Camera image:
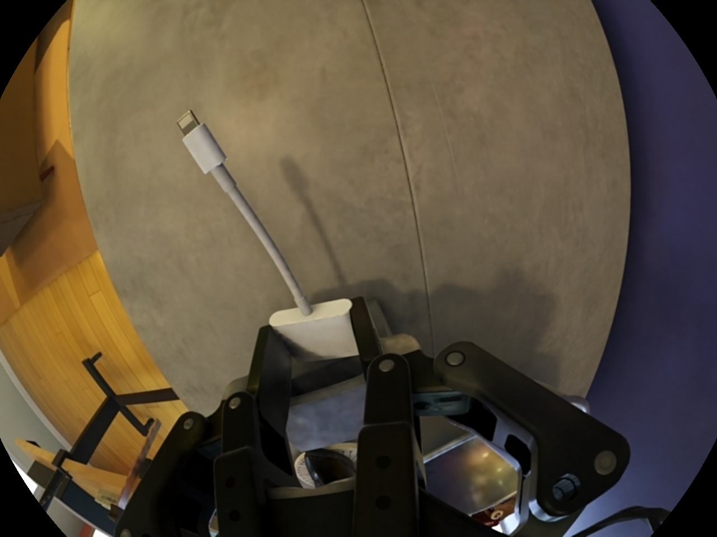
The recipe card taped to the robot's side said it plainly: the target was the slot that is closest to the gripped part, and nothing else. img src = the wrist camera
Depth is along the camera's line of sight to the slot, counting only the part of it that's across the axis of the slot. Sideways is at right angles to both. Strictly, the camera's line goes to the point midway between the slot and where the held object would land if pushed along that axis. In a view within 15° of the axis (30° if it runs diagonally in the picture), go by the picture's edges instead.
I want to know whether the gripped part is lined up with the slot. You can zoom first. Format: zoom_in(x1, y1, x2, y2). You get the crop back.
zoom_in(90, 40, 490, 440)
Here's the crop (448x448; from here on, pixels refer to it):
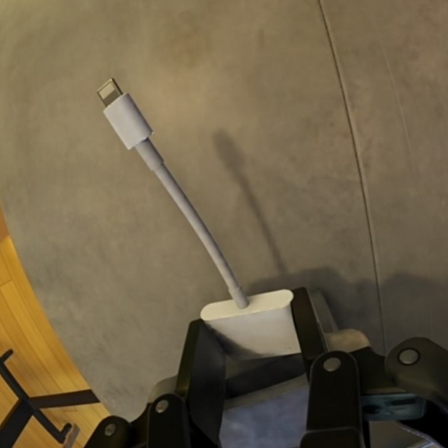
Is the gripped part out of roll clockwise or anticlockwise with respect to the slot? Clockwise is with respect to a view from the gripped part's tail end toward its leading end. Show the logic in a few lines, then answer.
Across its leading end, its midline runs from (229, 354) to (312, 343)
Matched to the slot, that would run from (228, 361) to (311, 336)
So it's rolled about 11° clockwise
Final answer: clockwise
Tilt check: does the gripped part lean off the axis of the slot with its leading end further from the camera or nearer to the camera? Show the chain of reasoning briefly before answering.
If it were straight, the gripped part would be seen about 56° from end-on
It's seen about 42° from end-on
Its tail end leans 56 - 42 = 14° nearer to the camera, so its leading end points further from the camera
Final answer: further
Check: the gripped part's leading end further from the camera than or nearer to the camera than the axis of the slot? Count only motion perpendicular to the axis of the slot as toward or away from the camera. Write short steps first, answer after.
Leading end at (269, 349), slot at (261, 377)
Gap along the axis ≈ 4.9 mm
Pushed straight in, it lands at (274, 357)
Its miss has a component of 10.1 px further from the camera
Scale that way ≈ 1.4 px/mm
Offset = 10.1 / 1.4 = 7.2 mm
Final answer: further
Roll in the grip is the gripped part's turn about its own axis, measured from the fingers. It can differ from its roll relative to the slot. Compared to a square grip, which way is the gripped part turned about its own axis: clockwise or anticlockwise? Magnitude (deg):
clockwise, 11°
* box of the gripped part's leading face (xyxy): [229, 336, 312, 362]
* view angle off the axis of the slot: 53°
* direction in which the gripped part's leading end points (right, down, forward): [0.28, 0.78, 0.57]
